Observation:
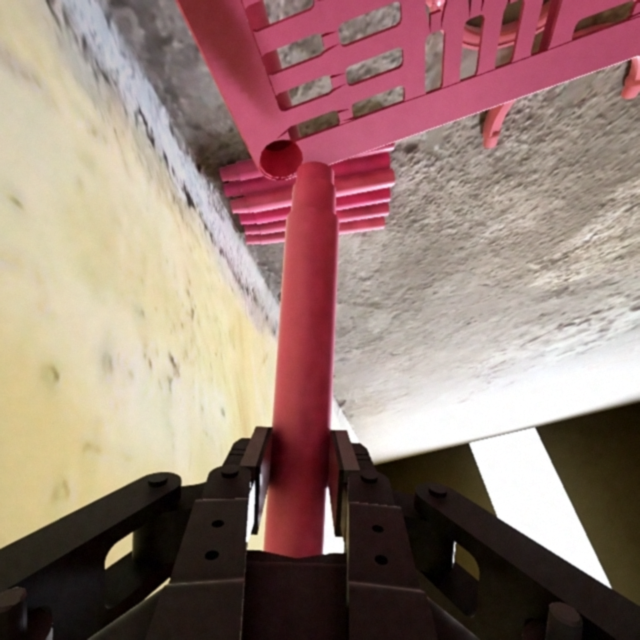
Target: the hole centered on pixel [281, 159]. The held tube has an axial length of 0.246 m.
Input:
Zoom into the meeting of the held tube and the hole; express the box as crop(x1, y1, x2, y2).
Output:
crop(170, 40, 430, 300)
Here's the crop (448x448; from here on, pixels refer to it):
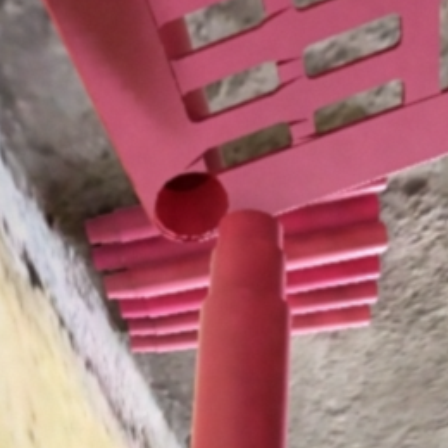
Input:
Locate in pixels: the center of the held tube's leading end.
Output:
(250, 229)
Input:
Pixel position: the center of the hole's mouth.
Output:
(192, 205)
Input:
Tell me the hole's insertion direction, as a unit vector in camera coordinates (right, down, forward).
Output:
[-0.19, -0.85, 0.48]
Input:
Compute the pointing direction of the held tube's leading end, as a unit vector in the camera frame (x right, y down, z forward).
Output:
[0.05, -0.98, 0.20]
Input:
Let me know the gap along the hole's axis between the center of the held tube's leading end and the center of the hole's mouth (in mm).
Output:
14.3
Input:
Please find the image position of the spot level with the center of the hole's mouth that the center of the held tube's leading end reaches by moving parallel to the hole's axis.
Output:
(241, 196)
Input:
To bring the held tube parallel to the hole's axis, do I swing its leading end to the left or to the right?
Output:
left
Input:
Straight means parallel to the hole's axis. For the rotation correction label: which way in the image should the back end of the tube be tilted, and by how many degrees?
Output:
Right, 16°
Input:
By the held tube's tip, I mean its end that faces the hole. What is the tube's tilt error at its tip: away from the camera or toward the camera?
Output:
The tip is off by 16° toward the camera.
